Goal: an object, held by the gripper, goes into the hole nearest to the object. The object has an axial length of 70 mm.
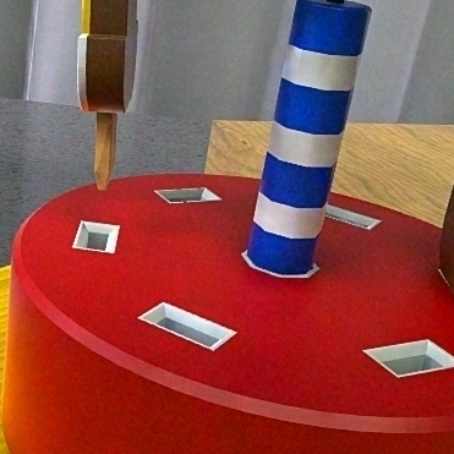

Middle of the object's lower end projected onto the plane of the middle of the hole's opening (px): (98, 236)
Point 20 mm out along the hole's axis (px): (107, 139)

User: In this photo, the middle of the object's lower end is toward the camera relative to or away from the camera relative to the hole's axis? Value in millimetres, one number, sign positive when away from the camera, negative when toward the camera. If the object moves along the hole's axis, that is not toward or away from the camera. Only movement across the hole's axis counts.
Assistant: 0
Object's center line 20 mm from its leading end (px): (108, 82)
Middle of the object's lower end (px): (104, 185)

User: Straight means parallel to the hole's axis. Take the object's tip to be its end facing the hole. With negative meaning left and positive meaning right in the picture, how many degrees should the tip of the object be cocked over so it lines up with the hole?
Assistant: -4°
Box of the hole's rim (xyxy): [78, 223, 114, 250]
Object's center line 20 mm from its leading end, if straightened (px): (115, 83)
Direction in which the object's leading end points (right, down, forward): [-0.03, 0.94, 0.35]
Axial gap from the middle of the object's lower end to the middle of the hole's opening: 11 mm

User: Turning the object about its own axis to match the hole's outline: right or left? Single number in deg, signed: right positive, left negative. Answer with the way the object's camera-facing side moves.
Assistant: 2

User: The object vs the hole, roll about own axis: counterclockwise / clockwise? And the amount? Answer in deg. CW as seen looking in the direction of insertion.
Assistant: Clockwise, 2°
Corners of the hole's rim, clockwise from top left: (85, 223), (114, 227), (108, 250), (78, 246)
